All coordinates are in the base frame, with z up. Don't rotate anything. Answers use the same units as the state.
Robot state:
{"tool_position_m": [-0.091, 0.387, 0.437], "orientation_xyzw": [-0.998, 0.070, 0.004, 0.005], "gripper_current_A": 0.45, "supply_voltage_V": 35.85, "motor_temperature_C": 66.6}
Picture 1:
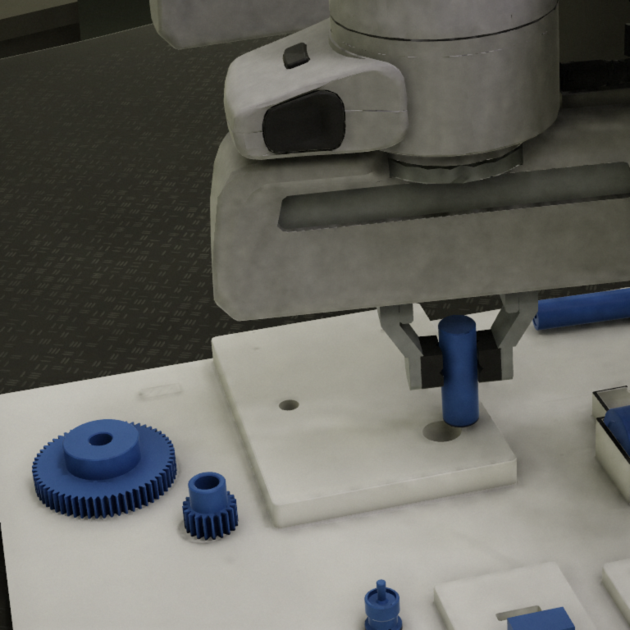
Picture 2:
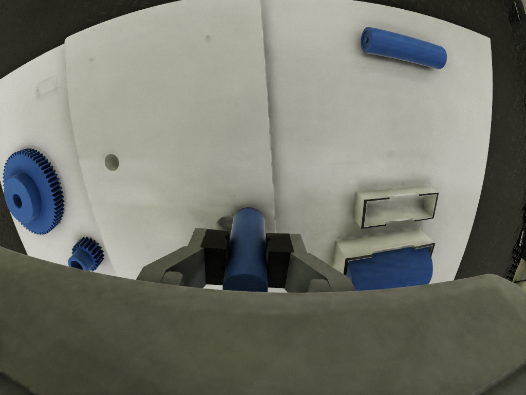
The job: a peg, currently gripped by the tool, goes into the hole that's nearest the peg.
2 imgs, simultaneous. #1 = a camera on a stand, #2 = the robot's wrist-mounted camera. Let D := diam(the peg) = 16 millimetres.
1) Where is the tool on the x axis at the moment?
-0.091 m
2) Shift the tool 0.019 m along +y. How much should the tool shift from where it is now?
[0.000, 0.019, 0.000]
